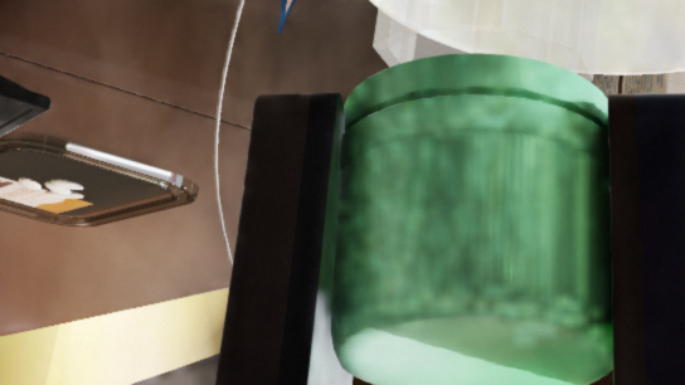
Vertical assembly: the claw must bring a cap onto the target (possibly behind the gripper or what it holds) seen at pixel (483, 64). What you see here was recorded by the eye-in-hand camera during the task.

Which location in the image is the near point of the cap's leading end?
[483, 51]
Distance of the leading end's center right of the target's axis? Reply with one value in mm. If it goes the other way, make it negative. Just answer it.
0
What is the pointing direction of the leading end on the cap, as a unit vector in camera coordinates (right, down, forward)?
[0.03, -0.84, 0.54]
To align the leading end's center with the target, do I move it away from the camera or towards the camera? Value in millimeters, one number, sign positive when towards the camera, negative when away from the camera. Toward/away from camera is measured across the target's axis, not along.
0
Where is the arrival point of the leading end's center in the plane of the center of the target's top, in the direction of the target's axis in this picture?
[483, 65]
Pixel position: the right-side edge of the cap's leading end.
[613, 123]
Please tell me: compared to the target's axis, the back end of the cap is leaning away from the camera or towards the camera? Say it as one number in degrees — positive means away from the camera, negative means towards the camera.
-9
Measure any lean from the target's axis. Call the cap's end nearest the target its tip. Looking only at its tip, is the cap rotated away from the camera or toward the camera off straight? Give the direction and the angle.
Away from the camera, 9°
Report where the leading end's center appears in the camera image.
[477, 118]
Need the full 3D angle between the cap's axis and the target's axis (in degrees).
11°
